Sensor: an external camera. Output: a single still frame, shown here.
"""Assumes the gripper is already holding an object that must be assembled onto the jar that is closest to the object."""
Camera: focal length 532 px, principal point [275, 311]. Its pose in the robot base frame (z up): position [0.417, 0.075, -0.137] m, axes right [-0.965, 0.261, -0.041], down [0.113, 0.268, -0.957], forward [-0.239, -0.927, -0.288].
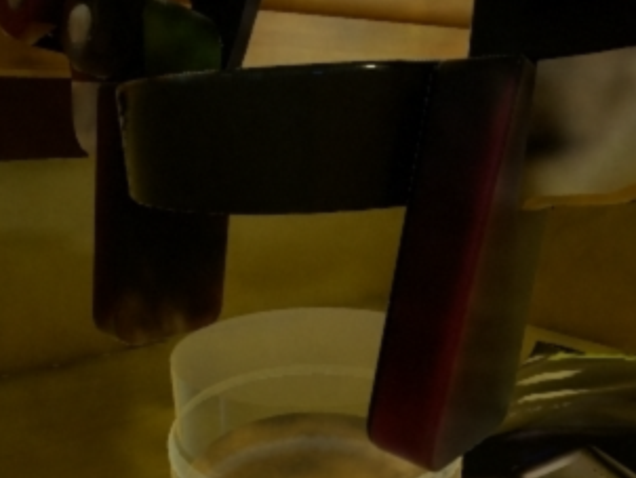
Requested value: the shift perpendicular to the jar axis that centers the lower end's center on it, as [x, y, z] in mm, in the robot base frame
[0.0, -0.4, 0.0]
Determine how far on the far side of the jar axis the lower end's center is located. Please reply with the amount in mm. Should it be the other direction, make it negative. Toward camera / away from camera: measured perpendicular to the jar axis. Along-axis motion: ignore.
-0.4
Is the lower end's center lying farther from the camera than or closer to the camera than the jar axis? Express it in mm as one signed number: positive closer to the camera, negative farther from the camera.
0.4
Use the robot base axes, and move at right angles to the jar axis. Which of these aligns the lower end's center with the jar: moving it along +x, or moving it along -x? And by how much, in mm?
0.0 mm
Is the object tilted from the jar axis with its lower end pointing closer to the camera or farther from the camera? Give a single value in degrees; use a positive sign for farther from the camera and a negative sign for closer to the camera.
4.3
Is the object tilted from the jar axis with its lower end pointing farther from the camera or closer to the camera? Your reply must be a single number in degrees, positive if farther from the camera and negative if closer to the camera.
4.3
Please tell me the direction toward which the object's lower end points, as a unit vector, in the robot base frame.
[-0.03, -0.07, -1.00]
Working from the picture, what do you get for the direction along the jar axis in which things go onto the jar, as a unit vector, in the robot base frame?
[0.00, 0.00, -1.00]
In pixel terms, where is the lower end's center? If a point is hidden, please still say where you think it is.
[307, 182]
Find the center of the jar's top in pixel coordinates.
[310, 343]
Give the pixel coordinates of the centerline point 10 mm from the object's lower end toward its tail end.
[304, 98]
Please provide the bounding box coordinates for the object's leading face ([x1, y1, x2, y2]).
[130, 162, 491, 216]
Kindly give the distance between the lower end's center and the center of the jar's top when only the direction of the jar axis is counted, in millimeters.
22.3 mm
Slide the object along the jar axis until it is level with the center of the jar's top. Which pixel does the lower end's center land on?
[310, 344]
